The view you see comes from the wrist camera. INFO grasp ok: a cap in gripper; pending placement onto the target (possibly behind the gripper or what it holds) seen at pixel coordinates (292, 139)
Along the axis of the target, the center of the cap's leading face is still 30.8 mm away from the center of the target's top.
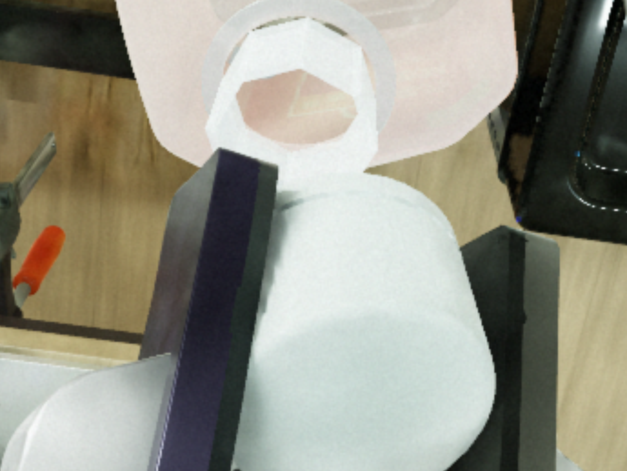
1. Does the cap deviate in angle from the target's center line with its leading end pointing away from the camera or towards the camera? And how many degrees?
towards, 5°
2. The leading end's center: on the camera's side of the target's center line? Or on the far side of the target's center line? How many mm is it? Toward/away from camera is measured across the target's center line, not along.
far side, 3.2 mm
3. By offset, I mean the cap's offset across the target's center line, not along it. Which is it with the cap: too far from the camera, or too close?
Too far from the camera, 3.2 mm.
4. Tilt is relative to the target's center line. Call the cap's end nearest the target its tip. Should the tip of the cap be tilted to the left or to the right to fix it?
The tip should be tilted to the right.
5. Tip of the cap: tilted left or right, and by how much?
Left by 9°
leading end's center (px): (335, 274)
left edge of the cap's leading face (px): (207, 275)
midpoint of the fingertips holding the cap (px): (365, 209)
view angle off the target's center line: 26°
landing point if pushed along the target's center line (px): (341, 162)
